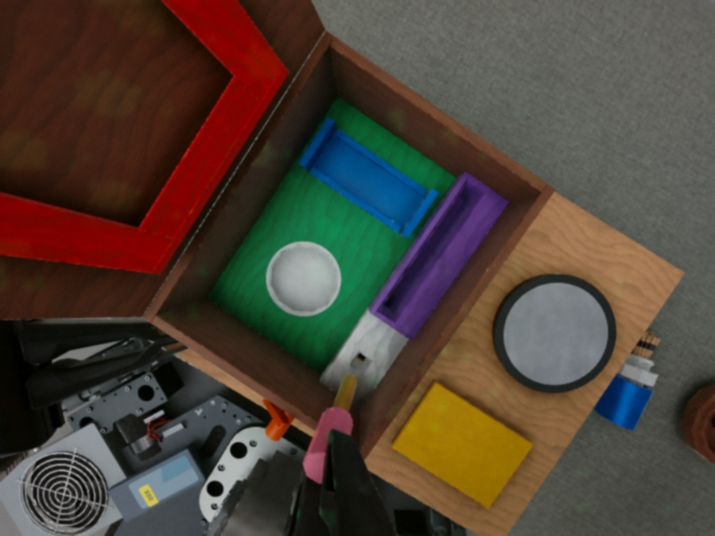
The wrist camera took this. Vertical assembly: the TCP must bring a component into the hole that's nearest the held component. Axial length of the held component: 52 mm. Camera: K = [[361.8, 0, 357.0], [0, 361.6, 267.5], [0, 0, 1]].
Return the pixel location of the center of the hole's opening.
(361, 362)

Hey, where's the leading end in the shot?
(351, 377)

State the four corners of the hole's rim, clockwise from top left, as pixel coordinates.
(359, 351), (373, 360), (363, 374), (350, 365)

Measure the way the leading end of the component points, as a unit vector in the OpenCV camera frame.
[0.16, -0.24, 0.96]

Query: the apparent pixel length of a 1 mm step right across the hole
2.0

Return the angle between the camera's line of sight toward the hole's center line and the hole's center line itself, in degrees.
18°

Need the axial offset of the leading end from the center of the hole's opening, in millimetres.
22 mm

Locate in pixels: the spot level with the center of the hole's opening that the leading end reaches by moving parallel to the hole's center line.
(352, 361)

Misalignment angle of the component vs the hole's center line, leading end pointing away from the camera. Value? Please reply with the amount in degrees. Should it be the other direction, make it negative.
-11

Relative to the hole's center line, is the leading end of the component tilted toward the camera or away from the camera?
Toward

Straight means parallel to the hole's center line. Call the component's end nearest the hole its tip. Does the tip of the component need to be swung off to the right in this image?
No.

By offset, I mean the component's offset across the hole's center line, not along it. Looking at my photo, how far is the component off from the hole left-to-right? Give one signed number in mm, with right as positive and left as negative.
-5 mm

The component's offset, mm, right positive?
-5 mm

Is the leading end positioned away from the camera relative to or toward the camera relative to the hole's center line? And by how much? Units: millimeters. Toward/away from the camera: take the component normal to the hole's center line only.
Toward, 1 mm
